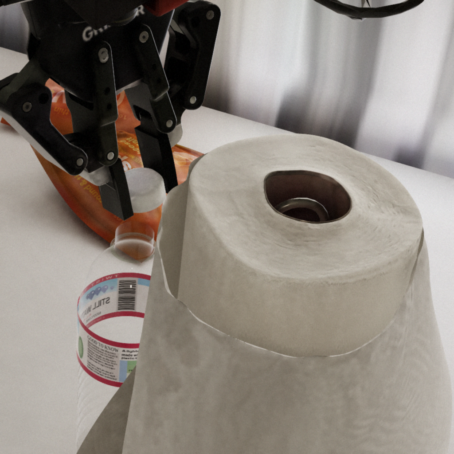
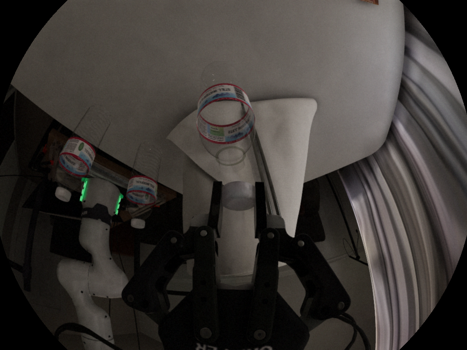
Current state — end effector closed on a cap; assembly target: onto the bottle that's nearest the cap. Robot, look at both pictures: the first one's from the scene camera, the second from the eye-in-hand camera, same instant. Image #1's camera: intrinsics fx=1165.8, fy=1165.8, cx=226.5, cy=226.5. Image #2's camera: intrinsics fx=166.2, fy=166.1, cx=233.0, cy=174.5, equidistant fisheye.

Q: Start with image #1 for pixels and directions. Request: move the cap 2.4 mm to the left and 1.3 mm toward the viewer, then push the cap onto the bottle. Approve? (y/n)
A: No. Swing the cap's rear end 10 degrees to the right, pivoting on its leading end. Then make that move, and slide it straight on.
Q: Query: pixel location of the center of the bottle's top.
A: (134, 233)
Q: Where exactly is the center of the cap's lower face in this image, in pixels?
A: (141, 197)
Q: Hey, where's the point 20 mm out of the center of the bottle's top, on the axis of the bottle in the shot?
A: (136, 205)
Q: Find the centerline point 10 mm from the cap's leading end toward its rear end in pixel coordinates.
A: (138, 183)
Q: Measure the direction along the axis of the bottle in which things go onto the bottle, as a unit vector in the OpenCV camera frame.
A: [-0.09, 0.79, 0.61]
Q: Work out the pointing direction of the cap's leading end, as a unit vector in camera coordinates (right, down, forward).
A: [0.07, 0.77, 0.63]
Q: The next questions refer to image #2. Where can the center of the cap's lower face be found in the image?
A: (238, 190)
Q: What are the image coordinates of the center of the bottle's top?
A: (232, 166)
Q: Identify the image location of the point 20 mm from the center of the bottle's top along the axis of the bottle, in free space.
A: (234, 186)
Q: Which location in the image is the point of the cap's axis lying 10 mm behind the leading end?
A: (238, 201)
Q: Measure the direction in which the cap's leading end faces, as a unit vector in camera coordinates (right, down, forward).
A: [0.03, -0.80, 0.61]
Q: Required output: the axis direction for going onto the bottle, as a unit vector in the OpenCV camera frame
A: [-0.12, -0.84, 0.53]
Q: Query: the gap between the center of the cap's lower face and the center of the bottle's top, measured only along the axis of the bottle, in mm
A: 24.5 mm
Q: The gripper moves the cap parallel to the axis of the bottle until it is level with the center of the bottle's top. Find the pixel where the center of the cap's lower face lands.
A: (235, 166)
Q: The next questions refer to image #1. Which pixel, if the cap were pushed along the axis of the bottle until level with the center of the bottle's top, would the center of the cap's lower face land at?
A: (139, 231)
